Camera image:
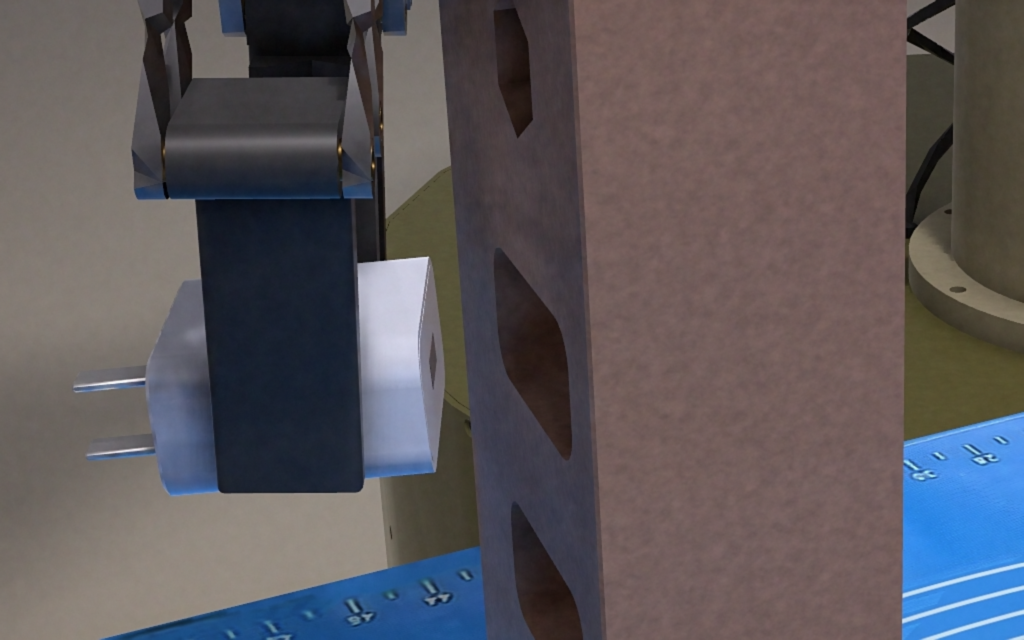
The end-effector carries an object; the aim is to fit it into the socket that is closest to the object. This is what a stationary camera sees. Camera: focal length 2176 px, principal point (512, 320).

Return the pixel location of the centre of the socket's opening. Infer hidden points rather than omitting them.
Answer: (530, 349)
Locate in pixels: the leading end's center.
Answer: (433, 360)
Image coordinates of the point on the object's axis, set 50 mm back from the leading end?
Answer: (148, 386)
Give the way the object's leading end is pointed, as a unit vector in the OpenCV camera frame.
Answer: [0.99, -0.09, -0.05]
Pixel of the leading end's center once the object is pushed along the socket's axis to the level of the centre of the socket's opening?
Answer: (527, 345)
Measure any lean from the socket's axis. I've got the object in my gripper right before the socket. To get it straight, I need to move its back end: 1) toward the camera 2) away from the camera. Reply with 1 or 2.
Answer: 1
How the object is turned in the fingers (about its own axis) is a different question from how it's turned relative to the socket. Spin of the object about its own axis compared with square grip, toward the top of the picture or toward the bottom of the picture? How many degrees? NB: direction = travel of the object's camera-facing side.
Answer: Down, 1°
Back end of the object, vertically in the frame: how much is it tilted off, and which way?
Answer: 4°, up
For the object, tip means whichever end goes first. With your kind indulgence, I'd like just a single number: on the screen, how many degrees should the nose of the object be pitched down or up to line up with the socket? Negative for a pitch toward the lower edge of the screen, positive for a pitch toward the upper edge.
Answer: +4°
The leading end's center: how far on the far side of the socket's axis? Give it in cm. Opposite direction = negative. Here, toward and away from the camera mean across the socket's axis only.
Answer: 0.2
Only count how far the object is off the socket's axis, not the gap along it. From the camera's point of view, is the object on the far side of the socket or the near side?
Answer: The far side
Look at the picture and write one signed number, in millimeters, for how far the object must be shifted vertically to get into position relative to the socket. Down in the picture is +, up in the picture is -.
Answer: +1 mm
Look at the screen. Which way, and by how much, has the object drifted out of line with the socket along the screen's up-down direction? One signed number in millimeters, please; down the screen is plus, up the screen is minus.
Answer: -1 mm
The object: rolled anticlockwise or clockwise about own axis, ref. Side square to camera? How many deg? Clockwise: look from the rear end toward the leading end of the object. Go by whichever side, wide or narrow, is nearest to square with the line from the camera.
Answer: Clockwise, 23°
